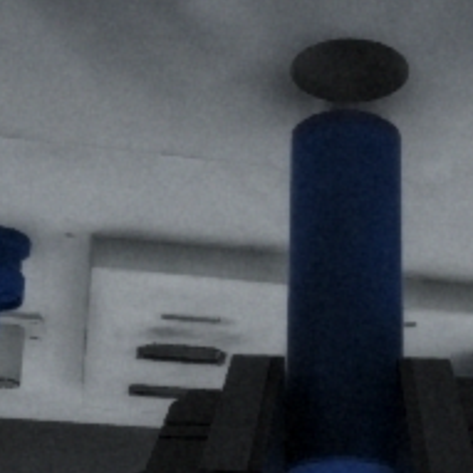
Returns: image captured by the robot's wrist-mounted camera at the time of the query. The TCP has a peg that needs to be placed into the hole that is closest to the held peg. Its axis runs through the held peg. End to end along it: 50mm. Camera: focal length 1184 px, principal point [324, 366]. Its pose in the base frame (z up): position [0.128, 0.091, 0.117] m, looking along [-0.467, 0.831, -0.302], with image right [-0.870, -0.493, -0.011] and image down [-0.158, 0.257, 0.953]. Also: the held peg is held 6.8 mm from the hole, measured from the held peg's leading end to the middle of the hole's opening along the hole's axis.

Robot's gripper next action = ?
Shift the peg 0.05 cm right and 0.58 cm closer to the camera. Then slide it straight in.
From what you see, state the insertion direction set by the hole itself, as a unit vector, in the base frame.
[0.00, 0.00, -1.00]
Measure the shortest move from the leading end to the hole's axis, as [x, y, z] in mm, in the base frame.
[2.5, -5.3, 0.0]
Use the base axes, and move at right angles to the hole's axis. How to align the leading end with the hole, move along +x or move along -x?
+x
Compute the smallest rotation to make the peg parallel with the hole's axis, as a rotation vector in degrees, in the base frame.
[0, 0, 0]
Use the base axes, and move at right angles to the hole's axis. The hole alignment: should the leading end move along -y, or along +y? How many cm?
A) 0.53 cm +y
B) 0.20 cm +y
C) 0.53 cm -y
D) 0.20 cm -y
C
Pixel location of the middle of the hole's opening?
[349, 73]
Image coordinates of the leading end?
[346, 135]
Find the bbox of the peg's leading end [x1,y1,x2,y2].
[291, 107, 400, 161]
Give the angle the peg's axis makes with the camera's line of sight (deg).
61°
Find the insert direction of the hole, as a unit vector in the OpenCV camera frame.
[0.01, -0.95, 0.30]
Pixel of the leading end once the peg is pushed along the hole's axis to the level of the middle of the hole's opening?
[346, 94]
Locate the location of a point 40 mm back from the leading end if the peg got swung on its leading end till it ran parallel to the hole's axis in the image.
[344, 400]
